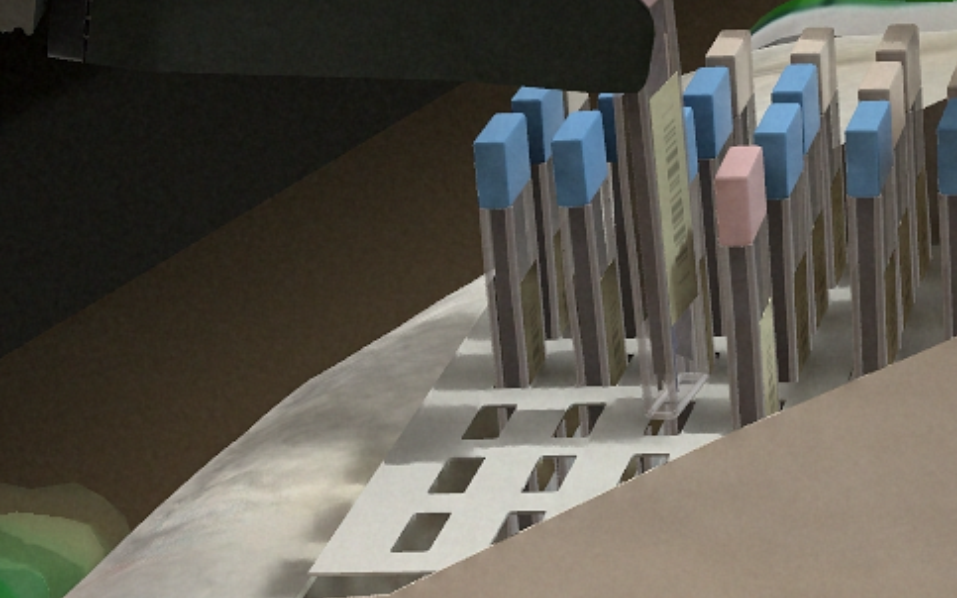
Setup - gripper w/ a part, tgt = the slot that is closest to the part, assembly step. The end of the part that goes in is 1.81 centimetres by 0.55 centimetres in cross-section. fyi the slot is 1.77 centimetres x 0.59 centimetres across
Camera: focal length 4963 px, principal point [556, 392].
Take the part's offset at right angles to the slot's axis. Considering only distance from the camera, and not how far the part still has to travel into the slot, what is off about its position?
It is too close to the camera

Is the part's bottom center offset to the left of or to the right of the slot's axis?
Right

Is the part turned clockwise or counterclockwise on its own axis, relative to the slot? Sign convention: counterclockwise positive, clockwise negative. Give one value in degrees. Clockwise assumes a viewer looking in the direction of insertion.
-8.2

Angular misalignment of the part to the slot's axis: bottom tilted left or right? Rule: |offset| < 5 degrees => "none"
none

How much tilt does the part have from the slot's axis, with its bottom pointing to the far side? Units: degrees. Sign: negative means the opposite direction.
3.0
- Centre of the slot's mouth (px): [669, 418]
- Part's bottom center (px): [678, 399]
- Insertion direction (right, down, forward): [0.08, 0.95, 0.29]
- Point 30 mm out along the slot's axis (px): [655, 229]
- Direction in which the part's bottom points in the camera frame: [0.10, 0.94, 0.34]

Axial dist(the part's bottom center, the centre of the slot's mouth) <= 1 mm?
No
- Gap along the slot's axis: 3.6 mm
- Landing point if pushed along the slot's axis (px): [680, 421]
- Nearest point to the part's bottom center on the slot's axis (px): [668, 396]
